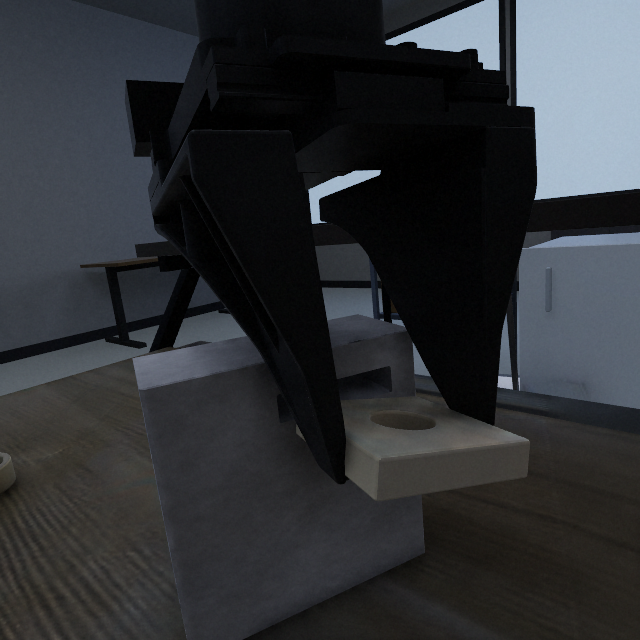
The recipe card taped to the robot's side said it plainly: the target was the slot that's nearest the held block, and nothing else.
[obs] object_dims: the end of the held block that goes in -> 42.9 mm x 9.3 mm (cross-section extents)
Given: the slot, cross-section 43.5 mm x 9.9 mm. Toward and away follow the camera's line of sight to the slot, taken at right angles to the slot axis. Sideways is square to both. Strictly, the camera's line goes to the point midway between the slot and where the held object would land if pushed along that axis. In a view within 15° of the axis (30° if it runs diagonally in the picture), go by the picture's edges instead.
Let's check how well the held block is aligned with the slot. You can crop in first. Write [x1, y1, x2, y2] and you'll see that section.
[220, 270, 550, 600]
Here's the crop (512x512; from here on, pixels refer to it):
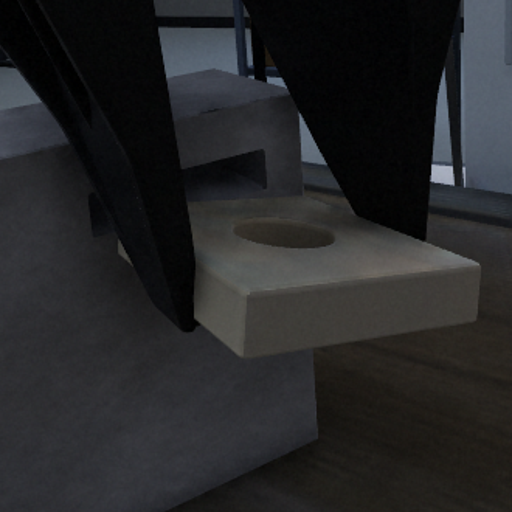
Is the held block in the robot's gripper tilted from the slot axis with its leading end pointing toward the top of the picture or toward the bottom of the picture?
Down
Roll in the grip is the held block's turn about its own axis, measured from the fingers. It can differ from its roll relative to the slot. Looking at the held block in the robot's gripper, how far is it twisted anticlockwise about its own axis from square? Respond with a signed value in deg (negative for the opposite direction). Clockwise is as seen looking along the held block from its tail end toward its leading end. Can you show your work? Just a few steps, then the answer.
Across its leading end, its midline runs from (214, 244) to (217, 199)
Square in the fingers, that would run from (218, 243) to (213, 199)
So it's rolled about 10° clockwise
Final answer: -10
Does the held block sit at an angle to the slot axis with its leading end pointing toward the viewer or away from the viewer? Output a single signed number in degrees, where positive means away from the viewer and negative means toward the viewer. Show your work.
Leading end at (216, 222)
30 mm back along its center line: (306, 271)
If it were straight, that would be at (309, 283)
The difference has a component of 8.3 px toward the viewer
At about 4.64 px/mm, that's 8.3 / 4.64 = 1.8 mm
Its tail end leans asin(1.8 / 30) = 3° that way, so its leading end points away from the viewer
Final answer: 3
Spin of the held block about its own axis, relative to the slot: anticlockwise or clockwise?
Clockwise
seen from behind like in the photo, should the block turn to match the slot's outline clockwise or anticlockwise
anticlockwise
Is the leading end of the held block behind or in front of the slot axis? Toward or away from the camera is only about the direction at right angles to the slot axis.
Behind
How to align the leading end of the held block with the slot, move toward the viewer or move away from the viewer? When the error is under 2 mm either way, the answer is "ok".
ok
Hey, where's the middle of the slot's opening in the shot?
(183, 191)
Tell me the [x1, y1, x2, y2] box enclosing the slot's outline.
[87, 148, 267, 238]
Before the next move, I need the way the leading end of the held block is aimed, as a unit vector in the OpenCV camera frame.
[-0.40, -0.08, 0.91]
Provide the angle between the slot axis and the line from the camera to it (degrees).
33°
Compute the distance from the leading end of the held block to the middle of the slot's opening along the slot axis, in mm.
14.2 mm
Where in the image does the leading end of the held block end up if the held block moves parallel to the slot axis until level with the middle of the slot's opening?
(183, 200)
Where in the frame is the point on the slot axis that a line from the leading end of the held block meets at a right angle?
(215, 211)
